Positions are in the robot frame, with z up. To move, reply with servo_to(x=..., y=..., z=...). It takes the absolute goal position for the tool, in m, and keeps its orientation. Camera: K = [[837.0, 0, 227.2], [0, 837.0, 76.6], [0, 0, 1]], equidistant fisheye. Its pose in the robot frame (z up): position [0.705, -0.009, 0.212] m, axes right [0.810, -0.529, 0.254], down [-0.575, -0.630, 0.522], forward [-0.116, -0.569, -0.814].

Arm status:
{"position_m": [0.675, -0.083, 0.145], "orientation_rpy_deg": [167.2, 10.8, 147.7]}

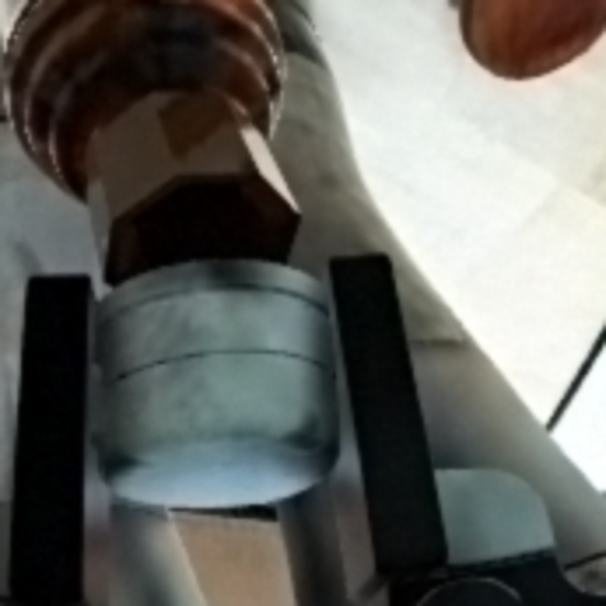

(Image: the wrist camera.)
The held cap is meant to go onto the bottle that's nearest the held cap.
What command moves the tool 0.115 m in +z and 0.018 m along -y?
servo_to(x=0.675, y=-0.101, z=0.260)
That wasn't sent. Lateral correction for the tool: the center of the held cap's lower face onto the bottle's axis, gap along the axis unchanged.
servo_to(x=0.680, y=-0.076, z=0.145)
